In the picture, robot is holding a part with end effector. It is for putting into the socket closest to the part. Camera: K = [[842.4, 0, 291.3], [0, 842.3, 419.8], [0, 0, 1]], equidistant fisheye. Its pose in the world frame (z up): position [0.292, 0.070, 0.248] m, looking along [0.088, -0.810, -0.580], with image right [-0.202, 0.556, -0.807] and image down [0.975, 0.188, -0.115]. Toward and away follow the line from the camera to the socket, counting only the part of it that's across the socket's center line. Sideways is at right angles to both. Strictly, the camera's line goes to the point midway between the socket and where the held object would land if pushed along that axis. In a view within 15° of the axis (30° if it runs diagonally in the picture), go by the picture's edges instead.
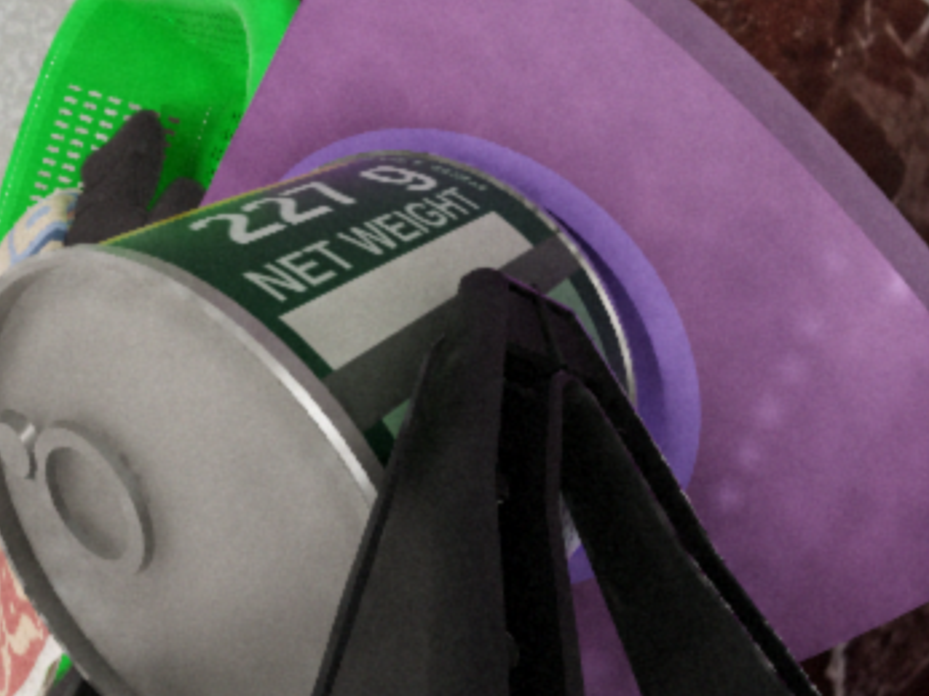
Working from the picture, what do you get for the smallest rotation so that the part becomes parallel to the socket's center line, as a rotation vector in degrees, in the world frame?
[-1, 7, -2]

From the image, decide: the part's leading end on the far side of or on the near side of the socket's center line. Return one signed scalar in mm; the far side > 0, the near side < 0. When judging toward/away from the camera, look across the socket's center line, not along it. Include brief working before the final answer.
Leading end at (417, 378), socket at (441, 385)
Gap along the axis ≈ 8.7 mm
Pushed straight in, it lands at (441, 354)
Its miss has a component of 22.3 px to the near side
Scale that way ≈ 4.42 px/mm
Offset = 22.3 / 4.42 = 5.0 mm
Answer: -5.0

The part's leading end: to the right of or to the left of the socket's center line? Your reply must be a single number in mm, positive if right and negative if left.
-3.8

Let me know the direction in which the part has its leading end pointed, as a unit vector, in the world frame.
[-0.46, -0.28, -0.84]

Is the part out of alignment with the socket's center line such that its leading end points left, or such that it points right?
right

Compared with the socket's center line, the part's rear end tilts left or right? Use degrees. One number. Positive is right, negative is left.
-5

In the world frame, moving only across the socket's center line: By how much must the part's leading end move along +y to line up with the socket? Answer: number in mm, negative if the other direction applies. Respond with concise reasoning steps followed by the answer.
Move right ≈ 3.8 mm, along [0.53, 0.60, -0.60]
Move to the far side ≈ 5.1 mm, along [0.64, -0.75, -0.18]
y: 3.8 × 0.6 + 5.1 × -0.75 = -1.5 mm
Answer: -1.5

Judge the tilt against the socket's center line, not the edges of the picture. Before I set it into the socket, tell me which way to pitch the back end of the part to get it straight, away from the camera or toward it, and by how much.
Away from the camera by 4°

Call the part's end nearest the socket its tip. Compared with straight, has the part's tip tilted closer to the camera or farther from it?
Farther from the camera.

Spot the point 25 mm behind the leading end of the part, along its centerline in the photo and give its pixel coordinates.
(326, 444)

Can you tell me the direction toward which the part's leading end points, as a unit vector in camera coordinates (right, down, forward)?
[0.61, -0.40, 0.68]

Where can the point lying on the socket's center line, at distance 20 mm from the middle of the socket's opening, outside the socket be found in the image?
(383, 447)

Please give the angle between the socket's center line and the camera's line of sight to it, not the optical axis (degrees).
41

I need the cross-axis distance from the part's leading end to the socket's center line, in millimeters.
6.3
